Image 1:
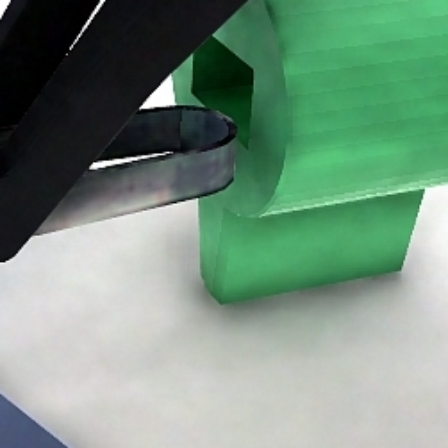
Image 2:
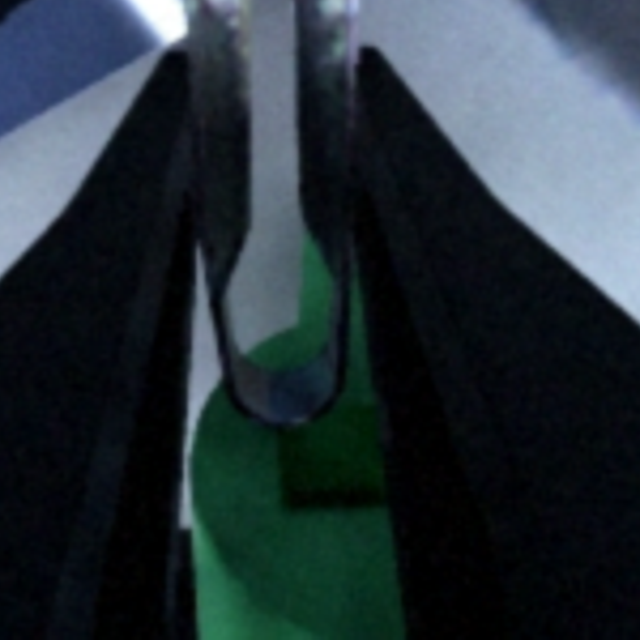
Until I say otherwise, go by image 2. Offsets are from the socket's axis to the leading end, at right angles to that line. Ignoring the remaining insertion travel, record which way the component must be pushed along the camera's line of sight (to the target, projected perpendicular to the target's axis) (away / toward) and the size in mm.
Toward, 4.5 mm

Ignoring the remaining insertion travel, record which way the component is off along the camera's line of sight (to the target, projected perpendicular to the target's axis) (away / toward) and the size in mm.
Away, 4.5 mm

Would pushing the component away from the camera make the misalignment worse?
Yes

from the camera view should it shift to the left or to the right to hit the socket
to the right

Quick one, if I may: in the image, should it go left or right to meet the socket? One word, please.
right

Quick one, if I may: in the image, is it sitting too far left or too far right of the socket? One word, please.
left
